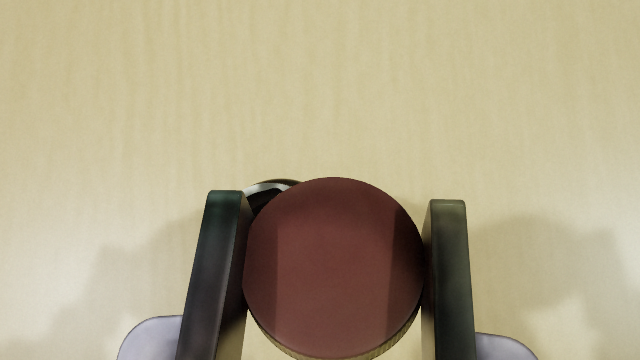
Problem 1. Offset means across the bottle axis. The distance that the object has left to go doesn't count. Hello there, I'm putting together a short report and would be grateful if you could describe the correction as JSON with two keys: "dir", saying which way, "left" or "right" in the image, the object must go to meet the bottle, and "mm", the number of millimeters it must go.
{"dir": "left", "mm": 22.3}
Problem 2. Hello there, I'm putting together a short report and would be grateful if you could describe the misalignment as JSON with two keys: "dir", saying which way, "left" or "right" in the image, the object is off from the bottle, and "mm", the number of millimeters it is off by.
{"dir": "right", "mm": 22.3}
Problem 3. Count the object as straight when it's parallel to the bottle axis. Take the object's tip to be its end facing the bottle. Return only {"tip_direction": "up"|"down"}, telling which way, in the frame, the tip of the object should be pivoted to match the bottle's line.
{"tip_direction": "up"}
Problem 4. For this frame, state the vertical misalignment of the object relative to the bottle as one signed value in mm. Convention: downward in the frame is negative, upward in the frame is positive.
-11.4 mm
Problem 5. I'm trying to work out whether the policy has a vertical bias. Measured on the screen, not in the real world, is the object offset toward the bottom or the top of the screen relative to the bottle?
Bottom
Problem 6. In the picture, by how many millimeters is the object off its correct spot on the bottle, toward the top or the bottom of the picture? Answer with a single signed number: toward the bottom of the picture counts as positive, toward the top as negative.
+11.4 mm
